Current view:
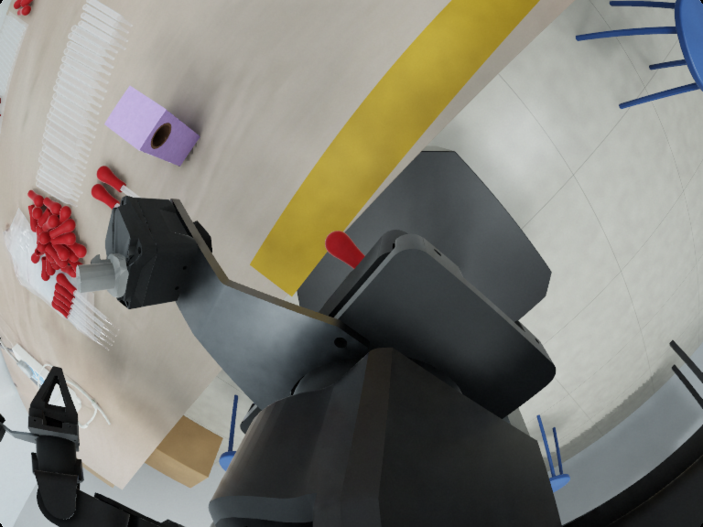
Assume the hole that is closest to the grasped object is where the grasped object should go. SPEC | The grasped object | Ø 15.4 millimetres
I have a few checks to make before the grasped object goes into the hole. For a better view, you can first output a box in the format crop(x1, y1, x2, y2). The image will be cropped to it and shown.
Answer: crop(130, 0, 480, 350)
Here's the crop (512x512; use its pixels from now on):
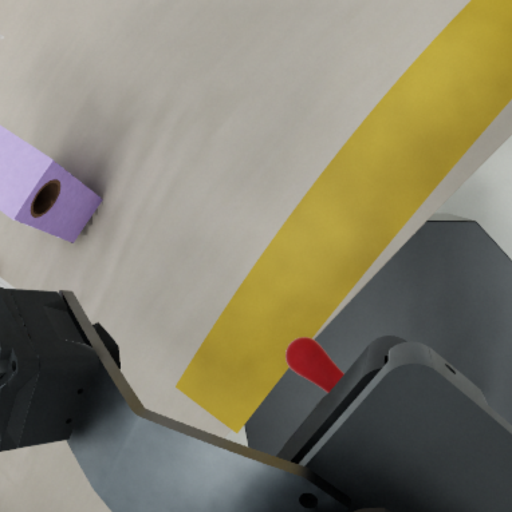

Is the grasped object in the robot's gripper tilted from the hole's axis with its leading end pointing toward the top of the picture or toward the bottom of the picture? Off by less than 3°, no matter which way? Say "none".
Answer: up

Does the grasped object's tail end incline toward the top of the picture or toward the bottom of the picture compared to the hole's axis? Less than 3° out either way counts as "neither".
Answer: down

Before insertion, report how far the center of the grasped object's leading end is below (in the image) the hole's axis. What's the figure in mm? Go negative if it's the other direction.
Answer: -8.7

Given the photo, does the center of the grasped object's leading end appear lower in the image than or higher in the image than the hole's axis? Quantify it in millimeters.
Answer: higher, 8.7 mm

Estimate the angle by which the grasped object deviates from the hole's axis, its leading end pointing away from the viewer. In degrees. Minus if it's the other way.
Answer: +18

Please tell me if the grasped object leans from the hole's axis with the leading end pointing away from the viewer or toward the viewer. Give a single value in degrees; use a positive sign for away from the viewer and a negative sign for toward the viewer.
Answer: +18

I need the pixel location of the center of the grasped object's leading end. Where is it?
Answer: (290, 343)

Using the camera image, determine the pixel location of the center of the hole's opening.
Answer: (45, 198)

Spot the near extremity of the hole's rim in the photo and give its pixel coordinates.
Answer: (38, 194)

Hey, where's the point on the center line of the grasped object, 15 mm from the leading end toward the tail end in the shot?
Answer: (317, 367)

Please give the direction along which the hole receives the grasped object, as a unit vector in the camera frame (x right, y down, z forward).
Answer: [-0.80, -0.56, -0.23]

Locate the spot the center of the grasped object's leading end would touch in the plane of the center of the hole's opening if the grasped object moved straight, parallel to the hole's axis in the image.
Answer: (56, 181)

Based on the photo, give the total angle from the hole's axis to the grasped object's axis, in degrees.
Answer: 19°
